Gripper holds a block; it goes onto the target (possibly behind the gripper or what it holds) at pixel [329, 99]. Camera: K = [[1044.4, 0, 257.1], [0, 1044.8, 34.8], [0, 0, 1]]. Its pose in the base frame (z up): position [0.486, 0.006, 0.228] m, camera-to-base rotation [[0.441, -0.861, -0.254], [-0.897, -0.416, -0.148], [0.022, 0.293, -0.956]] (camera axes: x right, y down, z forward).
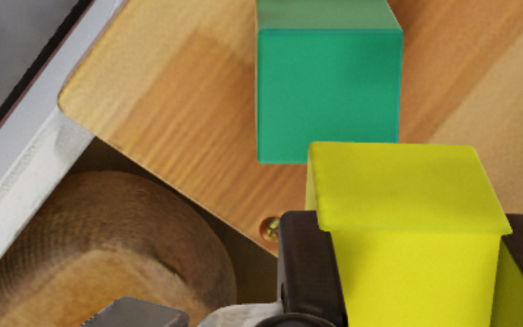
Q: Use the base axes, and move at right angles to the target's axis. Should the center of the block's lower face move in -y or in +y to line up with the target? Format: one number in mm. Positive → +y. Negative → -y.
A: +12
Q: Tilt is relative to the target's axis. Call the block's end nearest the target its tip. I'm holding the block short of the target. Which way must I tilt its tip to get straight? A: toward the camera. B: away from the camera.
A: B
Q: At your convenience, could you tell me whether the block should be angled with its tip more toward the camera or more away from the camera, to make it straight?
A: Away
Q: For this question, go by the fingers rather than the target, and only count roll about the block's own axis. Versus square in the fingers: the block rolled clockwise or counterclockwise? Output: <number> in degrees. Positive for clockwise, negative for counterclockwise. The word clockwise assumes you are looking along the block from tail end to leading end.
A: 0
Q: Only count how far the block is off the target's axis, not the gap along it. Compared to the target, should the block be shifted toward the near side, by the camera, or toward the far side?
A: Toward the near side, 13 mm.
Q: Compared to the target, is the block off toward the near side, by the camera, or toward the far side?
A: Toward the far side, 13 mm.
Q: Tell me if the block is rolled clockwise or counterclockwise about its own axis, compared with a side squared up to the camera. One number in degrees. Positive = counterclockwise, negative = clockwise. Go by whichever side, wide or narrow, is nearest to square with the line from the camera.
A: -17
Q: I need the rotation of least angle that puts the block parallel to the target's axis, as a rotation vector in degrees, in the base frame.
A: [-1, 3, 0]
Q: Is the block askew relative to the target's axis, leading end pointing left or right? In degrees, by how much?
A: right, 1°
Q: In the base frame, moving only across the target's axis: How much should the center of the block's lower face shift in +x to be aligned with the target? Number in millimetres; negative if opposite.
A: +7
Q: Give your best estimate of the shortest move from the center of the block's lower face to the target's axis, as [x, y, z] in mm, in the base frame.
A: [6.9, 12.0, 0.0]
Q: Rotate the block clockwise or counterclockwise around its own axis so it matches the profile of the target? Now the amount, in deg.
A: counterclockwise, 1°
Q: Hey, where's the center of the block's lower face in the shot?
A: (385, 214)
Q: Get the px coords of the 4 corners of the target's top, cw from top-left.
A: (259, 30), (404, 30), (397, 164), (257, 164)
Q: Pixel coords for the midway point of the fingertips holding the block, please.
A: (402, 259)
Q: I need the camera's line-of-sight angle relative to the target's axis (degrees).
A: 21°
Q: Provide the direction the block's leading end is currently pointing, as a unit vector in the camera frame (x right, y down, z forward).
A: [-0.01, -0.35, 0.94]
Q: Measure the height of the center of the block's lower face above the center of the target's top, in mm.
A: 29 mm
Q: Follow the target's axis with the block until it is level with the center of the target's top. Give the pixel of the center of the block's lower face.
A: (366, 150)
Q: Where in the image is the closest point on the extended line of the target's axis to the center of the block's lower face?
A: (344, 155)
